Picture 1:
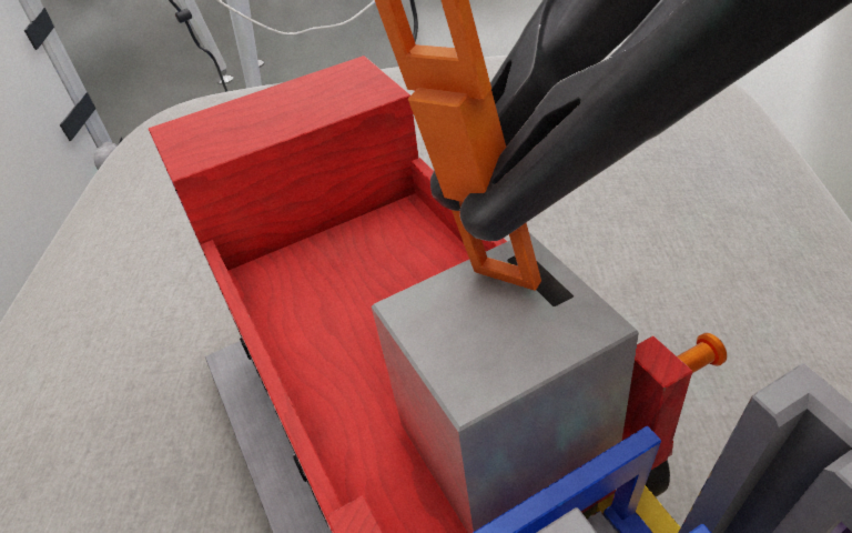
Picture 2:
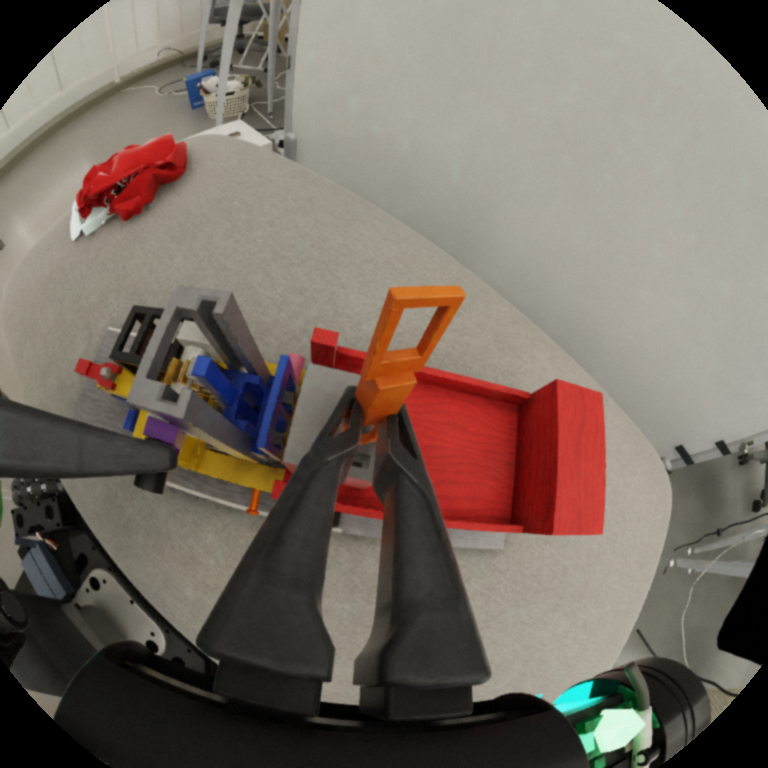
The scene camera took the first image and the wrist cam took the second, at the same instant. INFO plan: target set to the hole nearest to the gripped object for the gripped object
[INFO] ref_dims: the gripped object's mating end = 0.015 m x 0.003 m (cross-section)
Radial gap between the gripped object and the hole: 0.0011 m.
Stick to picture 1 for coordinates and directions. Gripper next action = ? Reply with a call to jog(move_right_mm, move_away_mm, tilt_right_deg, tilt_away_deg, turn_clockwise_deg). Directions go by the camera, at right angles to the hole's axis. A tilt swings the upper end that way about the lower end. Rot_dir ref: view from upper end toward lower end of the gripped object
jog(6.6, 1.2, 10, 5, 27)
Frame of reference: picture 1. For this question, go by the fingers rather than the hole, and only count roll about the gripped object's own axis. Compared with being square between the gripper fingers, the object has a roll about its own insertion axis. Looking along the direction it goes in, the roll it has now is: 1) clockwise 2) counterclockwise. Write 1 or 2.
2
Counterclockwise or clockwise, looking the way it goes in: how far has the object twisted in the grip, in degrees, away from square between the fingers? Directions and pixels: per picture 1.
counterclockwise, 28 degrees
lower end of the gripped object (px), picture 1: (507, 276)
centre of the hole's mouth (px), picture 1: (539, 277)
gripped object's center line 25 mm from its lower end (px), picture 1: (479, 189)
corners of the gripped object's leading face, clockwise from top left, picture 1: (480, 262), (542, 280), (535, 291), (473, 272)
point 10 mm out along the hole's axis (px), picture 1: (539, 241)
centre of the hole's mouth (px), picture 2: (346, 457)
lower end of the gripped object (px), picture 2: (357, 441)
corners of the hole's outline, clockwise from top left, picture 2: (324, 445), (371, 455), (368, 469), (321, 459)
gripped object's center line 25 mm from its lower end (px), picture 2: (372, 411)
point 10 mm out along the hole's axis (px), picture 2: (349, 453)
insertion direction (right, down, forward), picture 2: [-0.20, 0.35, 0.91]
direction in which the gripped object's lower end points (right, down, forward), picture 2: [-0.24, 0.51, 0.82]
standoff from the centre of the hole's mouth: 1.7 mm
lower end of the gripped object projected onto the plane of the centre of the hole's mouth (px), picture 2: (357, 442)
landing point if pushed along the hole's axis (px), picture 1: (507, 282)
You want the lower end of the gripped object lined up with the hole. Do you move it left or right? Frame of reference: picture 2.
left
